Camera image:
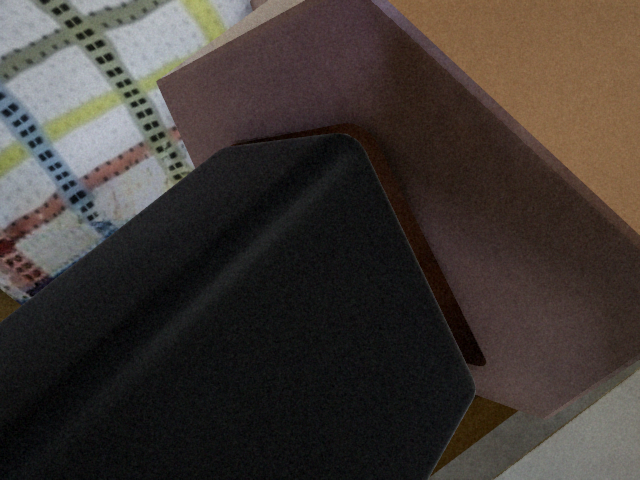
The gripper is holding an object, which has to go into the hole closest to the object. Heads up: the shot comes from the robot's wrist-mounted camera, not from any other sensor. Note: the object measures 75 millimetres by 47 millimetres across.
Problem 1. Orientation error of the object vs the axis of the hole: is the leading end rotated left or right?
Right
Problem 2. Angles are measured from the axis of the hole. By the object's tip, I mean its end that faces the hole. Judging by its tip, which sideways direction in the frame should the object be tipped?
Left
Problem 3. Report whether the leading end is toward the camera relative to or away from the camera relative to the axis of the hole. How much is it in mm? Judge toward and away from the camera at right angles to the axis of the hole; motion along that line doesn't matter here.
3.5 mm toward
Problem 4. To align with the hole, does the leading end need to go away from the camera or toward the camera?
Away
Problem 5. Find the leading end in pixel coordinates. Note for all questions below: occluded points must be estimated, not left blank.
(357, 265)
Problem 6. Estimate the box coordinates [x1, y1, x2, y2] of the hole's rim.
[222, 119, 491, 370]
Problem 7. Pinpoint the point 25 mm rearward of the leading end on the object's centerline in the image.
(290, 343)
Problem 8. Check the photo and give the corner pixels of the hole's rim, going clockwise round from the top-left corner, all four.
(222, 146), (365, 119), (491, 370), (355, 328)
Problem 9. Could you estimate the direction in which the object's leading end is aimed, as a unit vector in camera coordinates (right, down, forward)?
[0.62, -0.66, 0.43]
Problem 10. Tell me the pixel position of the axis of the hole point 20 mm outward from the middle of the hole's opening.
(314, 322)
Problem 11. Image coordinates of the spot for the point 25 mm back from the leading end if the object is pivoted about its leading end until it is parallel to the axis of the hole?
(297, 348)
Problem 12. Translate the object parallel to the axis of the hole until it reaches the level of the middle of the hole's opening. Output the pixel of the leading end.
(363, 255)
